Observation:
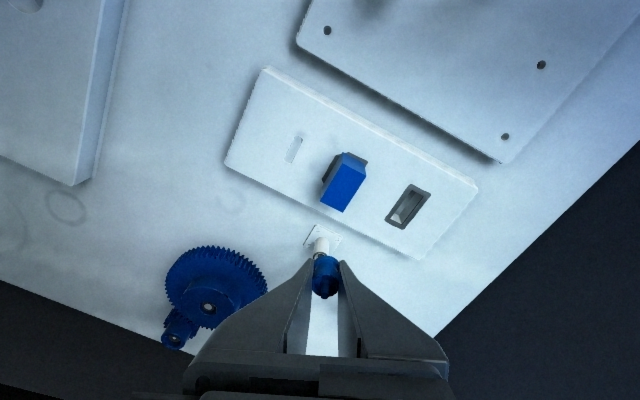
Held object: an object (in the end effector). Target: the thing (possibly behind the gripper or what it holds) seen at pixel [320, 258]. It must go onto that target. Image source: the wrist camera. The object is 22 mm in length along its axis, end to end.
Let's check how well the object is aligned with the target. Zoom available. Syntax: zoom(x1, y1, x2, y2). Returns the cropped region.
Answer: zoom(290, 220, 390, 320)
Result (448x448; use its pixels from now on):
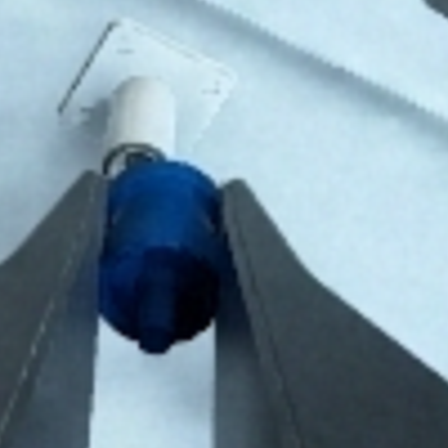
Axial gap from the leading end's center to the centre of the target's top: 7.9 mm
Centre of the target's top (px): [136, 173]
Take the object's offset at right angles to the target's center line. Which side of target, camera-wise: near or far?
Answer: Near.
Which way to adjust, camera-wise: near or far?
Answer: Far.
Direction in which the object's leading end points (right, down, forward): [0.06, -0.38, 0.92]
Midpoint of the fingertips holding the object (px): [167, 229]
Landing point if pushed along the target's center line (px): [166, 169]
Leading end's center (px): [162, 212]
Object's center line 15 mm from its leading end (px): [157, 296]
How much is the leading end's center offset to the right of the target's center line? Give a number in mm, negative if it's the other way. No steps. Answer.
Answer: 3.5
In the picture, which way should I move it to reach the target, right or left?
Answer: left
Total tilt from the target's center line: 4°
